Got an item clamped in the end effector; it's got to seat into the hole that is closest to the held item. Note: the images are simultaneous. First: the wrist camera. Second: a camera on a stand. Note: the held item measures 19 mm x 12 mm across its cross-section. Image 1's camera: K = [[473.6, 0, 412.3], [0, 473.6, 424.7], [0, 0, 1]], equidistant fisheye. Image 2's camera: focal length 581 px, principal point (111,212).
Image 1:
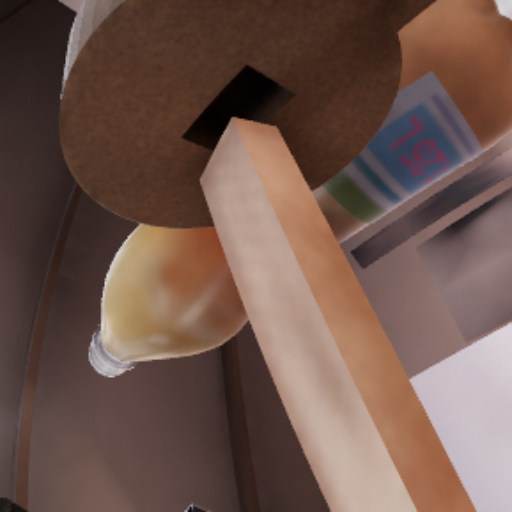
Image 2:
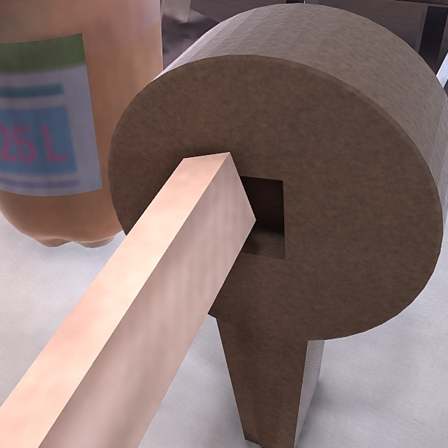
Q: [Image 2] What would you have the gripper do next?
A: Tilt the item's rear end 3 deg towards the camera, pivoting on its leading end. Turn it 14 deg clockwise, as seen from its rear end. Shift the item 9.7 mm right and 3.8 mm away from the camera. Then push it straight in.

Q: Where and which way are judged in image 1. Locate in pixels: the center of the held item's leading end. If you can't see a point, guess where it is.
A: (236,153)

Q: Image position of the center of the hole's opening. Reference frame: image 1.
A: (237,114)

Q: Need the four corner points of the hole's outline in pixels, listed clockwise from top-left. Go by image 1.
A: (246,64), (295,94), (231,158), (180,137)

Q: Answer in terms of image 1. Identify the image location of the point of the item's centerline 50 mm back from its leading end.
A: (308,315)

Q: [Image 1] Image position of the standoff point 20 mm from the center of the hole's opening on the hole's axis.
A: (257,169)

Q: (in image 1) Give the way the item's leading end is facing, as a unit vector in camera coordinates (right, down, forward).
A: [-0.44, -0.88, 0.18]

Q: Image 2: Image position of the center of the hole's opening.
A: (251,217)

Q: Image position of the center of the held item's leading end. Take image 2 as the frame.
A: (219,189)

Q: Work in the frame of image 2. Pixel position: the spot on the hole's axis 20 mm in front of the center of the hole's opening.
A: (221,268)

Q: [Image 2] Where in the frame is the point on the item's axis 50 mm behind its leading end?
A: (120,348)

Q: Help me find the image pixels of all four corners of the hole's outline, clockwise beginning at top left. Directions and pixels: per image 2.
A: (216,173), (282,180), (285,260), (224,249)

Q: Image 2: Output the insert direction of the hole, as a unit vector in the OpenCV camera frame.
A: [0.49, -0.55, 0.68]

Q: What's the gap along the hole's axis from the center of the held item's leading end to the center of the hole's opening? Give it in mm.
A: 1.9 mm

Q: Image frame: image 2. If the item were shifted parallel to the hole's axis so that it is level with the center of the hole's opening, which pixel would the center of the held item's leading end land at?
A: (222,185)

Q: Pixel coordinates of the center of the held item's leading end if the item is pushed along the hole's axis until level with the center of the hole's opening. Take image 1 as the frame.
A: (235,148)
